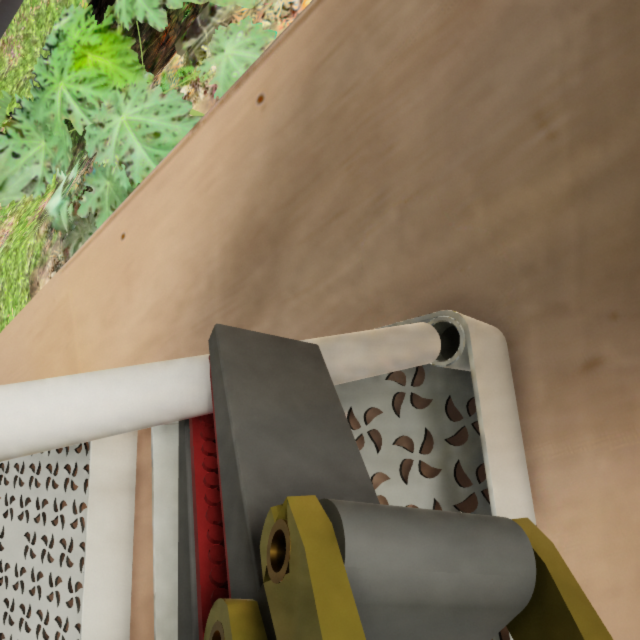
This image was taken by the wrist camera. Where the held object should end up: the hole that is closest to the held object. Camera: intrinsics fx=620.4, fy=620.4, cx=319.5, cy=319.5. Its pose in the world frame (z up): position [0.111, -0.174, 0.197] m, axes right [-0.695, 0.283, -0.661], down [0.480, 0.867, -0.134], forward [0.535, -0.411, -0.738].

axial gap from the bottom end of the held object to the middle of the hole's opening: 15.3 mm
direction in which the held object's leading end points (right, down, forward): [0.72, -0.09, 0.69]

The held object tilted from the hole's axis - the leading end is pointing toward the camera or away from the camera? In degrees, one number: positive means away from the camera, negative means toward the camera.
-2

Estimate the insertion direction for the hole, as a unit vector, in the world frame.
[0.00, 0.00, -1.00]
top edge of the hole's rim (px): (445, 321)

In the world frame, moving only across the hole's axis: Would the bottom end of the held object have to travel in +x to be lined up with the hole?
yes

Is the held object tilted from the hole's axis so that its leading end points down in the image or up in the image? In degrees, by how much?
13 degrees up

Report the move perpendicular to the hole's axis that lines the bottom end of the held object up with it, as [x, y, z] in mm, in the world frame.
[1.9, -3.6, 0.0]
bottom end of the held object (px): (424, 343)
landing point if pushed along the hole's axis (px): (450, 348)

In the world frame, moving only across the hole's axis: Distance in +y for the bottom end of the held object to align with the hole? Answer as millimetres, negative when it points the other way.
-3.6
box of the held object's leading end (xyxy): [407, 322, 441, 363]

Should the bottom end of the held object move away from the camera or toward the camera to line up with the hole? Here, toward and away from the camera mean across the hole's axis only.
away
